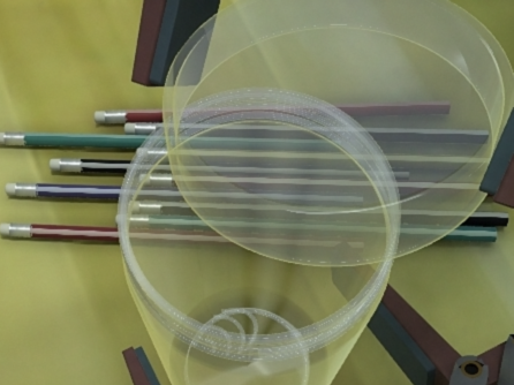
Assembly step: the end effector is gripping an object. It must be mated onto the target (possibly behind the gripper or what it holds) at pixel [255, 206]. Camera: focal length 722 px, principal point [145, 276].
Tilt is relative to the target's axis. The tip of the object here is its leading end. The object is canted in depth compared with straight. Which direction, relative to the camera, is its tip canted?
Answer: Toward the camera
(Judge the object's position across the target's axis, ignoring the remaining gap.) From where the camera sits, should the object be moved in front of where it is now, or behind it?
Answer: in front
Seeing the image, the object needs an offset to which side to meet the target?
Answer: The left
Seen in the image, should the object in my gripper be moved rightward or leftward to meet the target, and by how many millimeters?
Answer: Leftward, 14 mm
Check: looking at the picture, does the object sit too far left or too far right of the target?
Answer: Too far right
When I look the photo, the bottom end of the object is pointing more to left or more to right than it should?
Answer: right
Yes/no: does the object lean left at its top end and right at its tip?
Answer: yes
